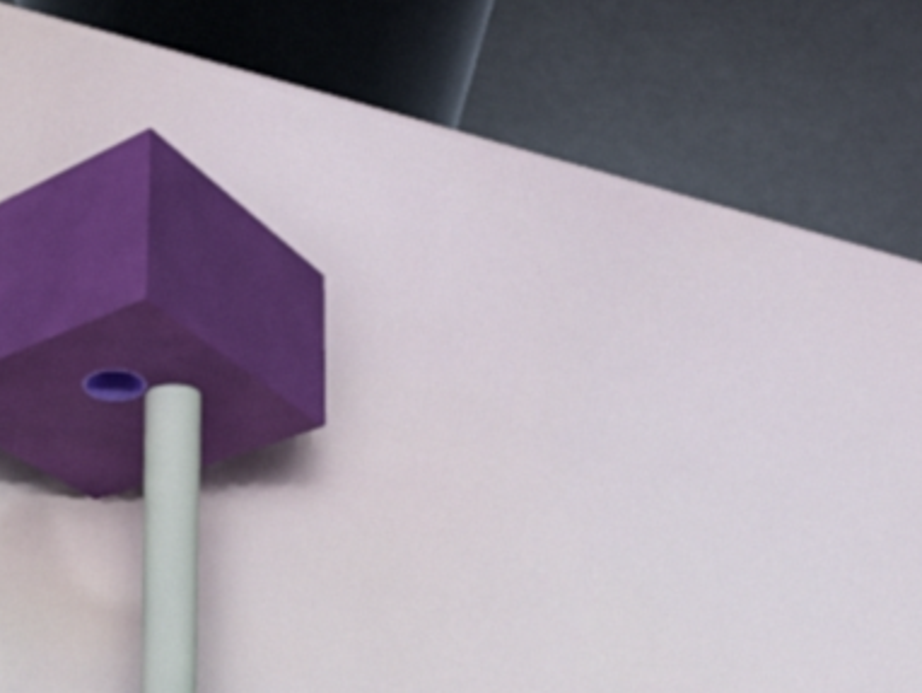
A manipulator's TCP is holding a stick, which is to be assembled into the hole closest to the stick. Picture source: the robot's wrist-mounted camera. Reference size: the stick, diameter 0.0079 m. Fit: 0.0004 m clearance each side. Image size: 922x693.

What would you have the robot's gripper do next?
Tilt the stick's back end 11.6° towards the camera, pivoting on its leading end. Shift the stick 8.7 mm left and 7.6 mm away from the camera. Then push it straight in.
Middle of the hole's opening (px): (114, 385)
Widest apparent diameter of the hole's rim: 58 px
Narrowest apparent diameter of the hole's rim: 29 px
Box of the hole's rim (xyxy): [85, 370, 143, 399]
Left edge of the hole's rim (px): (85, 384)
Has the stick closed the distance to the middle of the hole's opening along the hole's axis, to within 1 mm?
No
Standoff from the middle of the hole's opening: 5.1 mm
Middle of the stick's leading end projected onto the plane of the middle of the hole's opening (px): (173, 360)
